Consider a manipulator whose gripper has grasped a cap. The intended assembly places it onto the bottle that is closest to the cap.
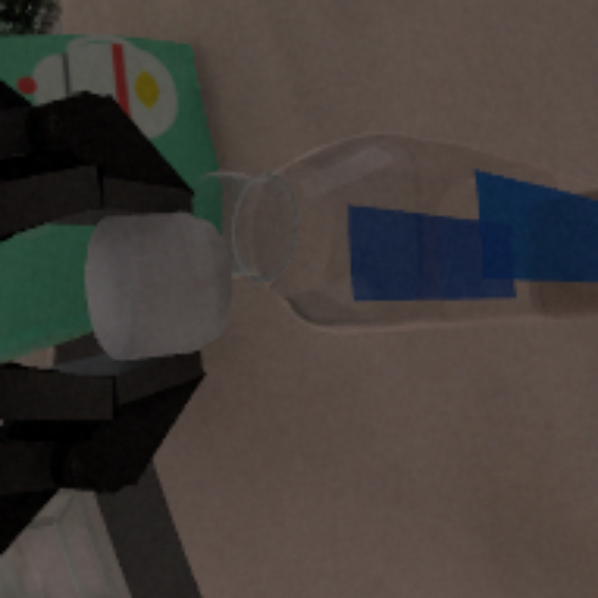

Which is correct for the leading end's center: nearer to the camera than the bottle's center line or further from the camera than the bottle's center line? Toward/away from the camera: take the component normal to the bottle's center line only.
nearer
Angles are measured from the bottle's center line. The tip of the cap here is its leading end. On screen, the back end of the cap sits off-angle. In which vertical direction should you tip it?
Up
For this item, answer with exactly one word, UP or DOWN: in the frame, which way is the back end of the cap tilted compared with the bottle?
DOWN
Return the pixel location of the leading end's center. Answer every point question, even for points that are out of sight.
[201, 280]
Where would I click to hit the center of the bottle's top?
[211, 223]
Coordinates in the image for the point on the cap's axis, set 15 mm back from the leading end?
[144, 285]
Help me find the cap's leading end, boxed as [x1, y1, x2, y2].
[174, 218, 233, 342]
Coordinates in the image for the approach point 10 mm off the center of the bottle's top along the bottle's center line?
[177, 221]
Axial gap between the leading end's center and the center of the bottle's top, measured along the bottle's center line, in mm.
7.3 mm
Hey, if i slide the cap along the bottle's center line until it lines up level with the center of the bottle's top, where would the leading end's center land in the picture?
[227, 280]
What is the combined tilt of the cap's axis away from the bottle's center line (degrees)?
5
